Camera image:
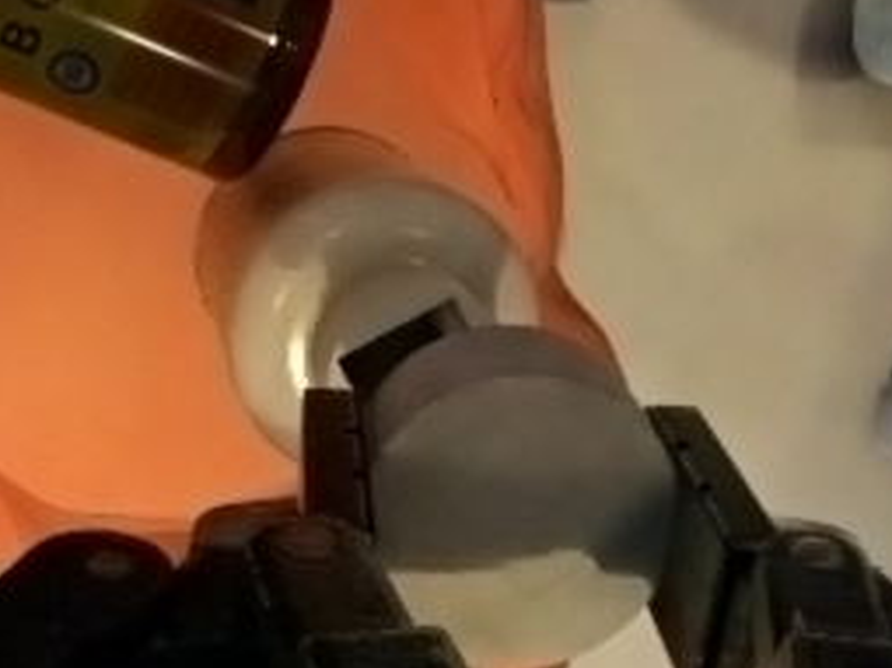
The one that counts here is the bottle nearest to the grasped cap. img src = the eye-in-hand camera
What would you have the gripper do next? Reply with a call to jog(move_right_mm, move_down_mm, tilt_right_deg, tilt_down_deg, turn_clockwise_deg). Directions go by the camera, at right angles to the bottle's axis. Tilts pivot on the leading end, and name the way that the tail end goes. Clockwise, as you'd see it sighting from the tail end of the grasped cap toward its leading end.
jog(1.4, 3.9, 10, -3, 0)
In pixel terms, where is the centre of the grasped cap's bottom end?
(498, 463)
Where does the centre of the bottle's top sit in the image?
(423, 382)
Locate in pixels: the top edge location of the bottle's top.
(426, 287)
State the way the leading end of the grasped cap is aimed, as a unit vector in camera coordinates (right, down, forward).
[0.02, -0.38, 0.93]
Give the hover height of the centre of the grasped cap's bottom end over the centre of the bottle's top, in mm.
43 mm
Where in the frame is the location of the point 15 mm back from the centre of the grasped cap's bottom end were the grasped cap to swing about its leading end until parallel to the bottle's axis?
(536, 511)
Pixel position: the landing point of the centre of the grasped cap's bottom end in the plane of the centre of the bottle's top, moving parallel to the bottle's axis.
(415, 360)
